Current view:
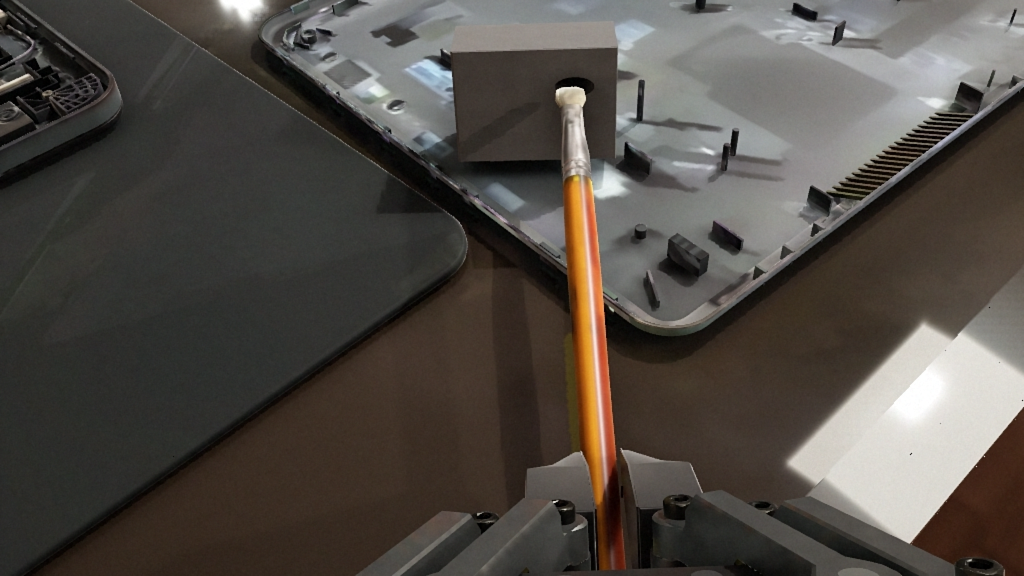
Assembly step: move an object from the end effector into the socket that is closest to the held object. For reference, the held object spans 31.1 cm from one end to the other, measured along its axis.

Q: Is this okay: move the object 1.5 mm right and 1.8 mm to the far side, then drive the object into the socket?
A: Not yet. Tilt the object's rear end 18° to the near side, pivoting on its leading end. Then make that move, and guide it straight in.
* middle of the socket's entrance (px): [574, 86]
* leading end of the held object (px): [569, 87]
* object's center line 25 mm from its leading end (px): [573, 140]
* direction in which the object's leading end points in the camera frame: [-0.01, -0.78, 0.63]
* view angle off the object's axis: 40°
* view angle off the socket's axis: 22°
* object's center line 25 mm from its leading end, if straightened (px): [571, 119]
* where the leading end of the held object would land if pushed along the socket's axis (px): [569, 82]
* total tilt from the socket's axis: 18°
